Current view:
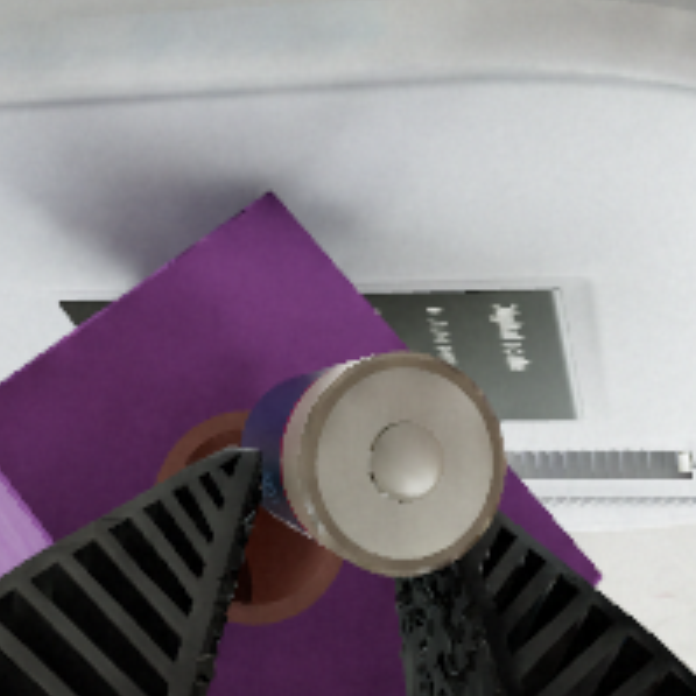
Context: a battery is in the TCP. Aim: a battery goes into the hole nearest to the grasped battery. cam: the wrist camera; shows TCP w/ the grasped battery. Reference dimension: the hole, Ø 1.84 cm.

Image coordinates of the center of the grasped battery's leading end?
(310, 448)
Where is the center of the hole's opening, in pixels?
(252, 513)
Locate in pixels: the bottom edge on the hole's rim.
(246, 604)
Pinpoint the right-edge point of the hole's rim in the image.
(333, 523)
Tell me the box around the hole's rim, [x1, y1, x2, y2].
[169, 428, 333, 604]
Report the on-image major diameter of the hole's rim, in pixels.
178 px
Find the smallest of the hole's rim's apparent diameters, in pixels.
162 px
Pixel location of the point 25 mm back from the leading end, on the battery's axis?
(349, 454)
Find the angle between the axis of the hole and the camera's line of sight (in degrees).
23.5 degrees
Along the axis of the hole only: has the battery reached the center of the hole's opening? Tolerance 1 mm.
No
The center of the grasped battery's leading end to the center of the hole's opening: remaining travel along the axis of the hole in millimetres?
20 mm
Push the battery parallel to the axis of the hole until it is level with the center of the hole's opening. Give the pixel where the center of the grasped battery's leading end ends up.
(251, 511)
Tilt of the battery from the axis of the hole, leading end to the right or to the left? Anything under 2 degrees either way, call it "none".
Right
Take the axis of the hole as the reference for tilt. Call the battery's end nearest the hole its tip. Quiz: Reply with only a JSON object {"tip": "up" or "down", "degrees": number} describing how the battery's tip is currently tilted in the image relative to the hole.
{"tip": "up", "degrees": 20.6}
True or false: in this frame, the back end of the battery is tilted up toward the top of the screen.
False
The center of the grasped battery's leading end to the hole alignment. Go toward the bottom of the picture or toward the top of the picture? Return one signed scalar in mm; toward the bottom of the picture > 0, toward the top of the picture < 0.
0
